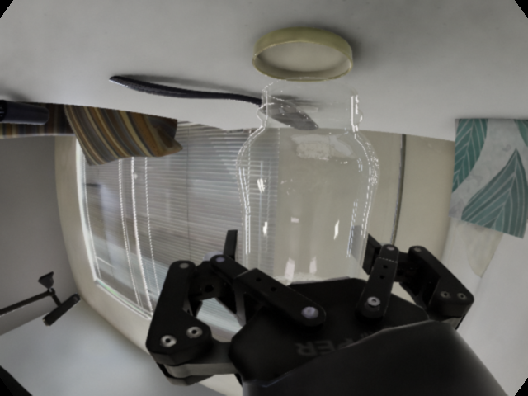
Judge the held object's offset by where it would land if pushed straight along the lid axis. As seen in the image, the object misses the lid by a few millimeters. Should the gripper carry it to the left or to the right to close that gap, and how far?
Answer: To the left, 5 mm

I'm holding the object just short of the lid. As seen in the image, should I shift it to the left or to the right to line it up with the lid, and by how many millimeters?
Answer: To the left, 5 mm

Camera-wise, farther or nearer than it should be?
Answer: Nearer

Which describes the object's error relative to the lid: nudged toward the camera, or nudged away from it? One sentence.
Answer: It's nudged toward the camera.
